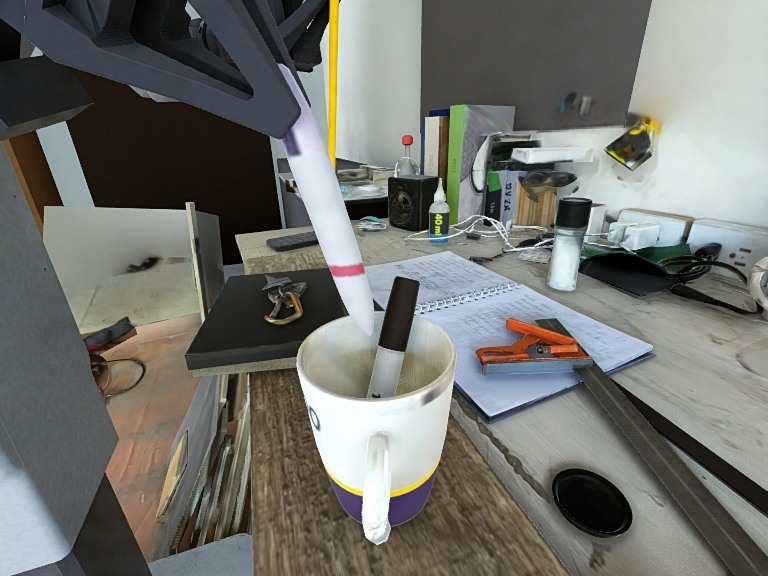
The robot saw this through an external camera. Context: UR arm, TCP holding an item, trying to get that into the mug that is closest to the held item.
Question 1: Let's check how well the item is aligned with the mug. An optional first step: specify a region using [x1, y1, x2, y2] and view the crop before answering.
[240, 170, 540, 470]
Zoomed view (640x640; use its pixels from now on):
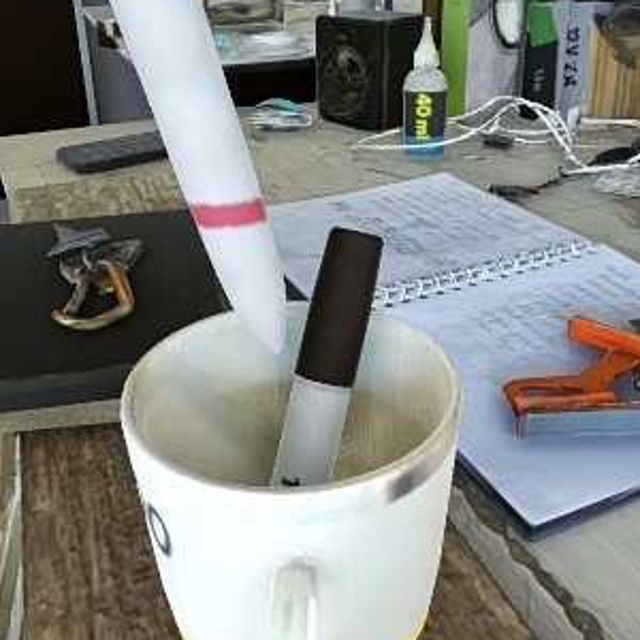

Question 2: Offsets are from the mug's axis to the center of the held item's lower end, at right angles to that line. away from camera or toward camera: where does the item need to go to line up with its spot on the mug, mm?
toward camera, 12.4 mm

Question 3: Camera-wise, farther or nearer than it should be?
Farther

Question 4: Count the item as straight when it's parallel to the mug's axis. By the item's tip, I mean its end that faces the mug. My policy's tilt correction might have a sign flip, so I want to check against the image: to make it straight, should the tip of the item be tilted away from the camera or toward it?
The tip should be tilted toward the camera.

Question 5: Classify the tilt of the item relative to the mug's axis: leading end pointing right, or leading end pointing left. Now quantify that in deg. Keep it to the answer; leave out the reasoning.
Right, 12°

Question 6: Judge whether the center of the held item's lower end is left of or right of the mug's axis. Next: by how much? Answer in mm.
Left, 2.9 mm

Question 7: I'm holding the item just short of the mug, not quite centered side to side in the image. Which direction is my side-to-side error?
Leftward.

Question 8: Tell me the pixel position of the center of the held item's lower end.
(278, 352)

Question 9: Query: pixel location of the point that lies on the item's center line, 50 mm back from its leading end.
(224, 198)

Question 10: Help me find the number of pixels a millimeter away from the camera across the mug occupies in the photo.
2.2

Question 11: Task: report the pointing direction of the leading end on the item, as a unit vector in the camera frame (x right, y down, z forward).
[0.23, 0.78, 0.58]

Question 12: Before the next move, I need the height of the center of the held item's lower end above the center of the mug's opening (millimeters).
1.4 mm

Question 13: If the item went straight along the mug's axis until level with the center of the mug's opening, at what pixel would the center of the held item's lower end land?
(278, 357)

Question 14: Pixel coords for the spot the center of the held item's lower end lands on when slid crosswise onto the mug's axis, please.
(290, 377)
